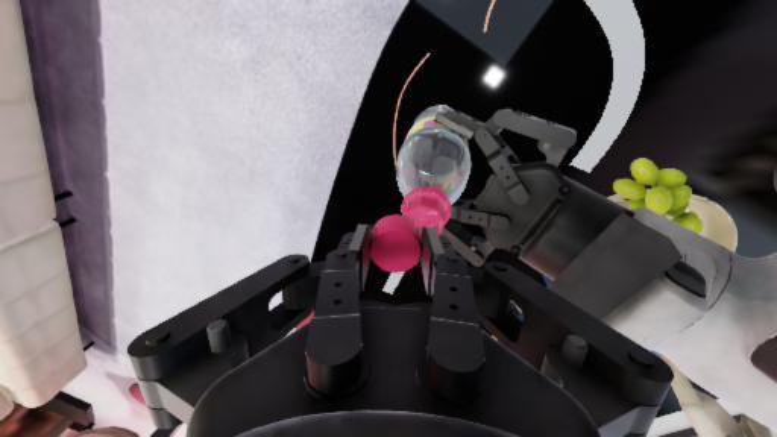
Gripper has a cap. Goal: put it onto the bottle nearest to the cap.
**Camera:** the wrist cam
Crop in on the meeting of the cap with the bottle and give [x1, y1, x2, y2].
[330, 140, 500, 310]
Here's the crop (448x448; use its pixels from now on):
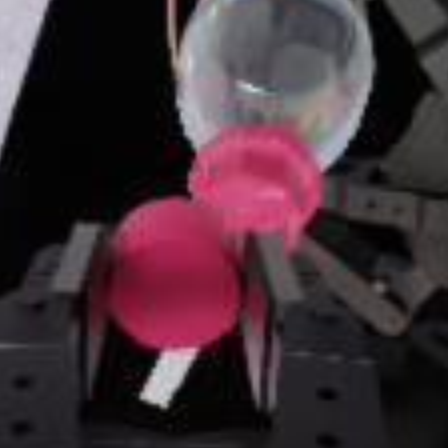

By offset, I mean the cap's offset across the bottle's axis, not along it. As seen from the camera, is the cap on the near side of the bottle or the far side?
far

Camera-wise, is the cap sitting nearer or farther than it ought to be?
farther

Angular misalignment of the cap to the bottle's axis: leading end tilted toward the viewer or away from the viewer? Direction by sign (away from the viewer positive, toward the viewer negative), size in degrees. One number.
7

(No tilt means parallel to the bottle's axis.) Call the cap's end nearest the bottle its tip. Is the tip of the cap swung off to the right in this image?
No.

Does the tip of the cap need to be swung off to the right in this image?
Yes.

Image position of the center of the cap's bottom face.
x=176, y=258

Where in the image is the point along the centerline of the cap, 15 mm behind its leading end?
x=175, y=294

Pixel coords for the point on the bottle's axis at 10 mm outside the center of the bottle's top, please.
x=245, y=246

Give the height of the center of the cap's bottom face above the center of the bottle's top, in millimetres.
6.6 mm

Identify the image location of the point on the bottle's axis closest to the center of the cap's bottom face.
x=246, y=237

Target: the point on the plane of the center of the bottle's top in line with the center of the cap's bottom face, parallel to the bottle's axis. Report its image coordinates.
x=180, y=242

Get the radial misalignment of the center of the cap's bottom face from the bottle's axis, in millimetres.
17.1 mm
